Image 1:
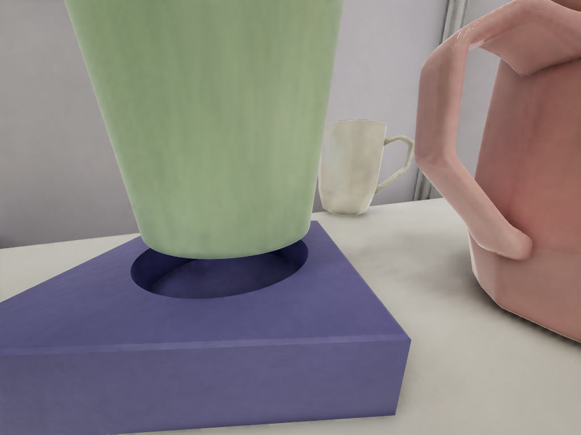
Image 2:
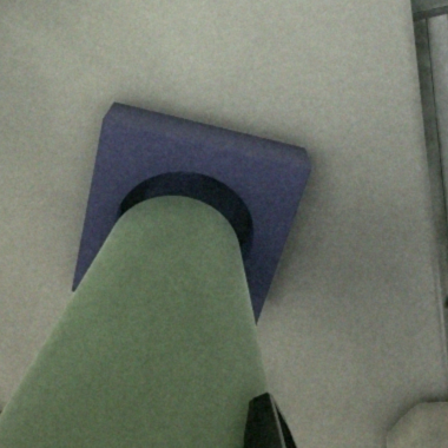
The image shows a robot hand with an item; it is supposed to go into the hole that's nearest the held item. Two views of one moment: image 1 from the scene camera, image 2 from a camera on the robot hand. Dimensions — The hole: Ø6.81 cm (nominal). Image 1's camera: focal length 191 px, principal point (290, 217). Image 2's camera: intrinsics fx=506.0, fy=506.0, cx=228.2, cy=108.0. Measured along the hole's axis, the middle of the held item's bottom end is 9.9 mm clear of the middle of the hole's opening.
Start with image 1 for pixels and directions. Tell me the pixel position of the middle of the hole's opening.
(230, 248)

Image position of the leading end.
(235, 228)

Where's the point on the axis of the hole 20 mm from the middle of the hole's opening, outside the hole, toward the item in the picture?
(228, 203)

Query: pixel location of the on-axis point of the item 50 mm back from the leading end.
(228, 92)

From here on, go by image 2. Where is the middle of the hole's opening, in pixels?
(183, 234)

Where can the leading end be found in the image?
(174, 250)

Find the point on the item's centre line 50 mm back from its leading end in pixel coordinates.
(160, 331)

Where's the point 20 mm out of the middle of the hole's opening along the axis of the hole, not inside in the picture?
(179, 259)

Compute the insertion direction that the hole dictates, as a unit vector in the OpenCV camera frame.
[0.01, -0.35, 0.94]

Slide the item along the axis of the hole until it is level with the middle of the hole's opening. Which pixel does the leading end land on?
(177, 237)

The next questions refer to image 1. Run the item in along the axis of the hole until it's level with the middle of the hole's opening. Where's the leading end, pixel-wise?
(236, 250)

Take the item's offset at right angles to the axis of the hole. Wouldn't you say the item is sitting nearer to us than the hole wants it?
Yes

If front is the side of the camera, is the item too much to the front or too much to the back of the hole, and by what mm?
Too much to the front, 3 mm.

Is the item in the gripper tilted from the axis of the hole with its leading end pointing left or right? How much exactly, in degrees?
0 degrees

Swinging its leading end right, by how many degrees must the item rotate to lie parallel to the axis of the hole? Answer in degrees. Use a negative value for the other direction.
0

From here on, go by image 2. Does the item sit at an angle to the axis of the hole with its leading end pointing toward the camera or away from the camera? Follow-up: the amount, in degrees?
0 degrees
